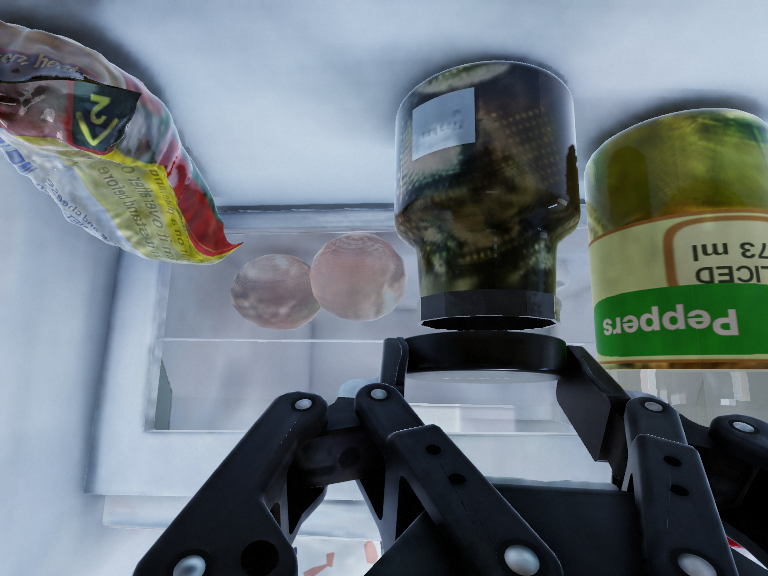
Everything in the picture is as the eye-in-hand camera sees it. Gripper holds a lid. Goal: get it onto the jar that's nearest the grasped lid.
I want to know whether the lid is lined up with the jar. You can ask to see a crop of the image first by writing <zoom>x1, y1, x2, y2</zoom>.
<zoom>310, 190, 650, 530</zoom>
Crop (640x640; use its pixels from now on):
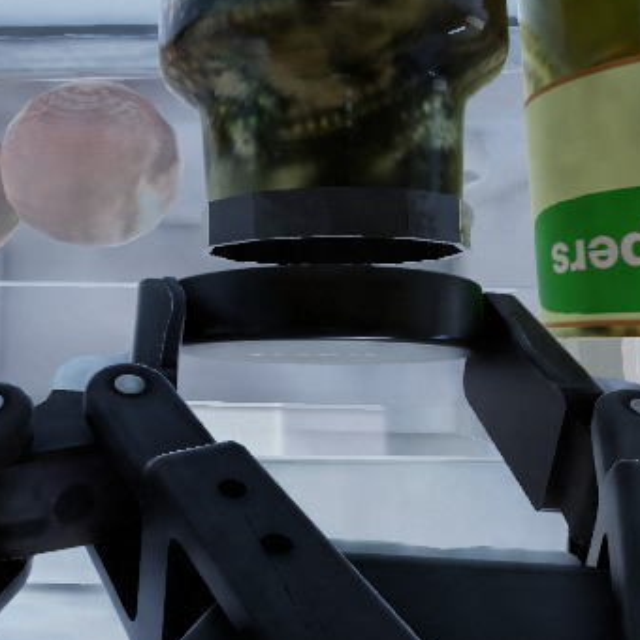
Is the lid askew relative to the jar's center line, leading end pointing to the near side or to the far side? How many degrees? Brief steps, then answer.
If it were straight, the lid would be seen about 86° from end-on
It's seen about 81° from end-on
Its tail end leans 86 - 81 = 5° to the near side, so its leading end points to the far side
So: far side, 5 deg
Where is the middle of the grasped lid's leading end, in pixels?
(317,291)
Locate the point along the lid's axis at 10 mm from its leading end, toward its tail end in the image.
(319,343)
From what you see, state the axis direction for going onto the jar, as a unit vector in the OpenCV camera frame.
[0.02, -0.98, 0.19]
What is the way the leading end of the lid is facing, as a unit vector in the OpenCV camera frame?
[0.03, -0.96, 0.27]
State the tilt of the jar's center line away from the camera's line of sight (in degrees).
83 deg
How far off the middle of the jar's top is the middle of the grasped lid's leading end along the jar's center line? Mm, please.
8.0 mm
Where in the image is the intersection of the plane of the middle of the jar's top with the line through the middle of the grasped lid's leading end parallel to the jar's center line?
(316,249)
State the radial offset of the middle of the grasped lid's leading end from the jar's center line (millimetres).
6.7 mm
